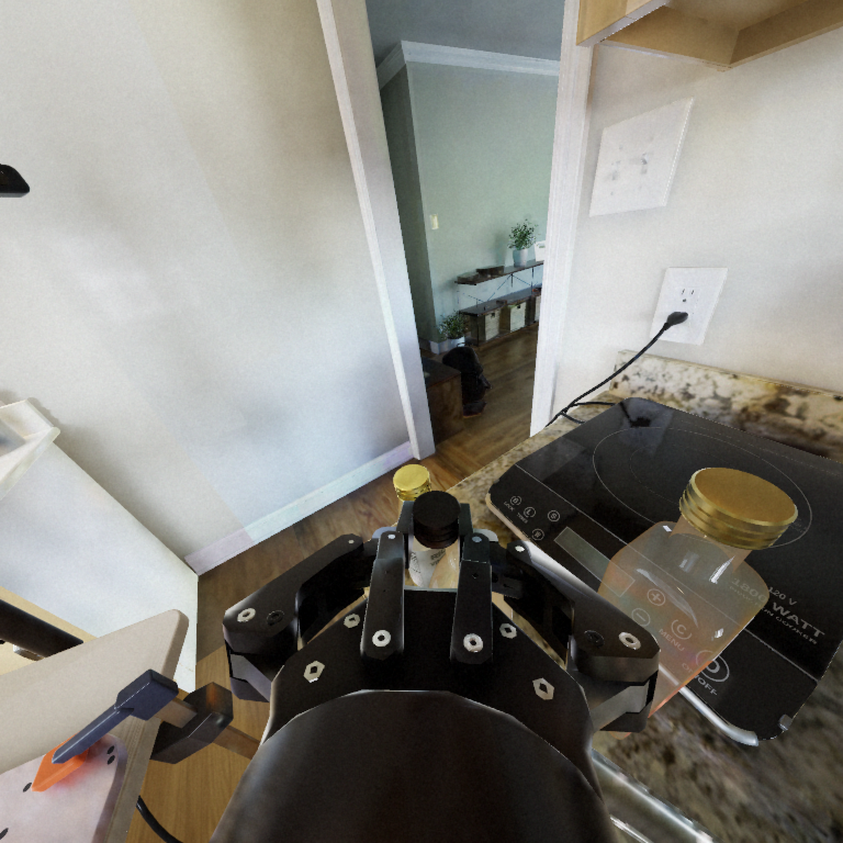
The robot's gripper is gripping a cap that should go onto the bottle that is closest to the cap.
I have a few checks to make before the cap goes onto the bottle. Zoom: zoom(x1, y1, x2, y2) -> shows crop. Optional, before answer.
zoom(390, 440, 540, 590)
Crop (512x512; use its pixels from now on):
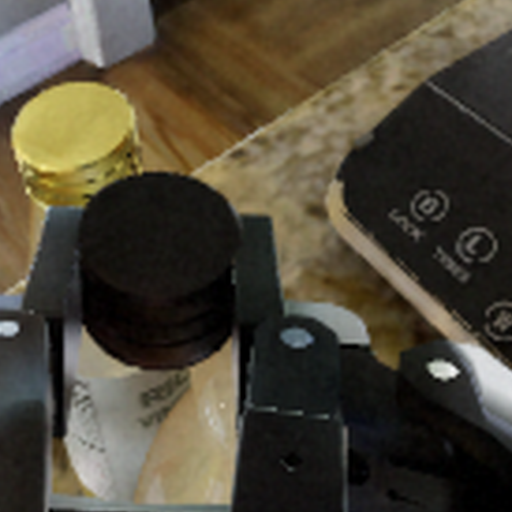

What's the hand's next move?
Tilt the cap's top 6.1° to the left, pivoting on its lower end. Move the cap 15.7 mm to the right. Then slide it straight on.

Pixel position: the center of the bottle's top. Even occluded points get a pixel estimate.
[252, 363]

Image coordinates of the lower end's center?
[159, 298]

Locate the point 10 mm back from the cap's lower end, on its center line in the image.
[158, 261]

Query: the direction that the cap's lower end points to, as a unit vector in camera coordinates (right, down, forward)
[0.04, 0.84, 0.53]

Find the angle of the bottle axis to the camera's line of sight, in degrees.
32.3°

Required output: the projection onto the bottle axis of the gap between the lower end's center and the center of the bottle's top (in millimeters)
24.5 mm

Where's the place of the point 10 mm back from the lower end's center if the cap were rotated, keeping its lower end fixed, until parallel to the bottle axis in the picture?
[152, 263]

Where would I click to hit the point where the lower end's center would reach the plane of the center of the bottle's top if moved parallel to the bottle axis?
[173, 375]

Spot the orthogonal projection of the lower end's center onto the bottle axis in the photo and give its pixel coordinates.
[244, 284]
